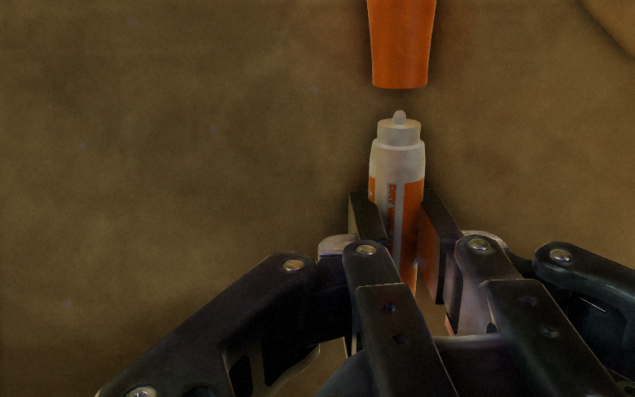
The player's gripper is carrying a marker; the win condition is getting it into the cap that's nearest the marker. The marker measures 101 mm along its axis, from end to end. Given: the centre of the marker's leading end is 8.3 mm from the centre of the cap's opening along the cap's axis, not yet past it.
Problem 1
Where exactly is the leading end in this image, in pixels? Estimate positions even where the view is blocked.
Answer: [399, 110]
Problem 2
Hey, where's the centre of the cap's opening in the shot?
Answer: [399, 83]
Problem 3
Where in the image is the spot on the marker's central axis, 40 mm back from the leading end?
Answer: [393, 230]
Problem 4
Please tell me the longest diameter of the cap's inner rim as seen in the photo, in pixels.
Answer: 49 px
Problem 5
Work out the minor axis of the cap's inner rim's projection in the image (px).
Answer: 10 px
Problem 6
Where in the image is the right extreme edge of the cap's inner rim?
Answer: [424, 83]
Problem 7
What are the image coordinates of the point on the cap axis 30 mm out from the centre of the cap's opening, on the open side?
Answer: [397, 180]
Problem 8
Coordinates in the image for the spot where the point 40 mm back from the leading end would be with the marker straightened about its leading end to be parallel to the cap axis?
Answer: [397, 230]
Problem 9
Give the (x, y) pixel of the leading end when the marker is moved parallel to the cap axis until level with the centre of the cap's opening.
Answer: [400, 82]
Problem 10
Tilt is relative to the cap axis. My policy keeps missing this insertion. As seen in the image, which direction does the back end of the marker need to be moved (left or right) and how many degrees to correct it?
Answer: Right, 2 degrees
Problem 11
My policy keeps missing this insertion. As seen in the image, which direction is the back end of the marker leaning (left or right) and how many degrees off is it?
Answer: Left, 2 degrees
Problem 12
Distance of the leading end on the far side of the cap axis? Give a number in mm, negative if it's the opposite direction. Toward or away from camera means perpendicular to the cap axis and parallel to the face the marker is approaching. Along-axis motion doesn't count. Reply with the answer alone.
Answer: 2
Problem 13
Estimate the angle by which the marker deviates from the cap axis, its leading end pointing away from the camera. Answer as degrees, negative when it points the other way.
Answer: 1
